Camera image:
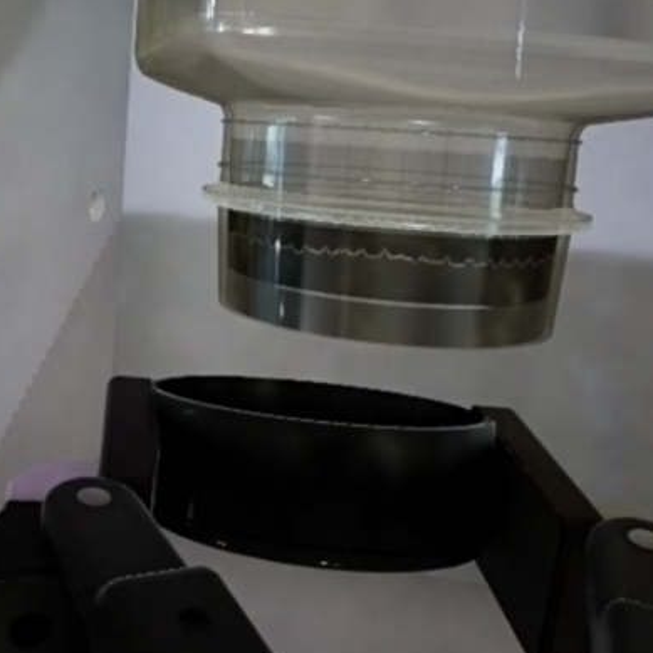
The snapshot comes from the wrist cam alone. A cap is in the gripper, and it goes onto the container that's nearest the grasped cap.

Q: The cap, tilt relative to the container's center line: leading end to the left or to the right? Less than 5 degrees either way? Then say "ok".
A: ok
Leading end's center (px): (315, 398)
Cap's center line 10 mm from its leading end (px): (310, 461)
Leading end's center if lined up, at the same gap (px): (370, 415)
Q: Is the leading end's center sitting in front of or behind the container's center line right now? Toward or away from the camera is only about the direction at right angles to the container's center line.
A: Behind
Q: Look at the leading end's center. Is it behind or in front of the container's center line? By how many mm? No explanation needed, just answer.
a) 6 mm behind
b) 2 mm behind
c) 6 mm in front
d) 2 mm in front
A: a
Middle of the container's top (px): (379, 312)
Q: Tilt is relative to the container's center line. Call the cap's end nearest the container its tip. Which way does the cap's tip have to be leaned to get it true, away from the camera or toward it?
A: Toward
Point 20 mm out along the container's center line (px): (368, 441)
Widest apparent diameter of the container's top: 335 px
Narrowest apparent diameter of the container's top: 58 px
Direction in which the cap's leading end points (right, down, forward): [0.08, -0.99, 0.06]
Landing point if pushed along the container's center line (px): (322, 300)
